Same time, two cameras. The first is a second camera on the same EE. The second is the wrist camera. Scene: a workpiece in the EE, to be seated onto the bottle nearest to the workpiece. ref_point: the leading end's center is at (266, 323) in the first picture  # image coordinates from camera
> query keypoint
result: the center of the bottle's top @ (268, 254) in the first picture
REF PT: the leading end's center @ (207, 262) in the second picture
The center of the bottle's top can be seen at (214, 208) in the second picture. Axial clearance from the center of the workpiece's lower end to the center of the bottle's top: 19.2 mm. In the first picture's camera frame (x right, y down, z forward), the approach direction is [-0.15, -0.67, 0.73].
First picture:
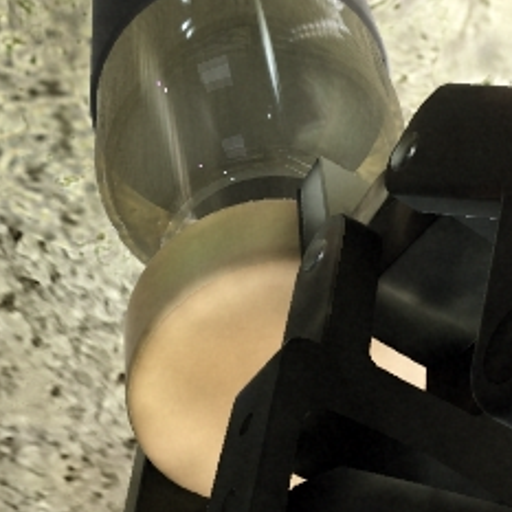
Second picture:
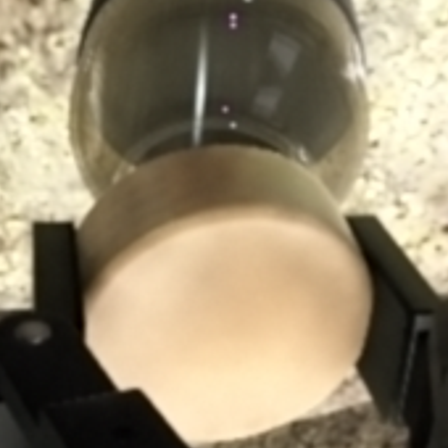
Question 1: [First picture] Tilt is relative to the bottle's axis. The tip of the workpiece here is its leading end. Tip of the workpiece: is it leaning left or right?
Left.
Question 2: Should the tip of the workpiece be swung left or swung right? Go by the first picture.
It should be swung right.
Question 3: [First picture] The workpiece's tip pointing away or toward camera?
away
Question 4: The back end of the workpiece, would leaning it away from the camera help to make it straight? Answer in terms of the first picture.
Yes
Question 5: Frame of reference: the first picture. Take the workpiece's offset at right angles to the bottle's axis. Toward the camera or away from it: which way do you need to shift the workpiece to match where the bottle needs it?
Away
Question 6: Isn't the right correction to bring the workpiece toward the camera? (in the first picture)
No
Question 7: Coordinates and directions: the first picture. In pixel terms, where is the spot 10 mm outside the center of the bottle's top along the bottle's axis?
(274, 289)
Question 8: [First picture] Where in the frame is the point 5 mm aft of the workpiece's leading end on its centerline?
(270, 338)
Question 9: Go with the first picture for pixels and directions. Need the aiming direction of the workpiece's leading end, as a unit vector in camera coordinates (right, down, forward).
[-0.19, -0.50, 0.84]
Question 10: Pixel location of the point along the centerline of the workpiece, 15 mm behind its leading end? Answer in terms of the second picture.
(221, 316)
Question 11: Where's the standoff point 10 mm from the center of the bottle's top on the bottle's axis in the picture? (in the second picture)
(212, 241)
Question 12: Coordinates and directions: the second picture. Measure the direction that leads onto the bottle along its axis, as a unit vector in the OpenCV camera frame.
[0.19, -0.57, 0.80]
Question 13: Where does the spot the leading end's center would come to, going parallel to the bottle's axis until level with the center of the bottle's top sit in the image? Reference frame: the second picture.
(211, 197)
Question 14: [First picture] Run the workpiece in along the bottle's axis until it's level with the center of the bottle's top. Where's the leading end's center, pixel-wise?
(254, 252)
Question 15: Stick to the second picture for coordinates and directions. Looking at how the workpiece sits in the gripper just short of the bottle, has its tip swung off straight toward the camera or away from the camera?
Its tip has swung 4° away from the camera.
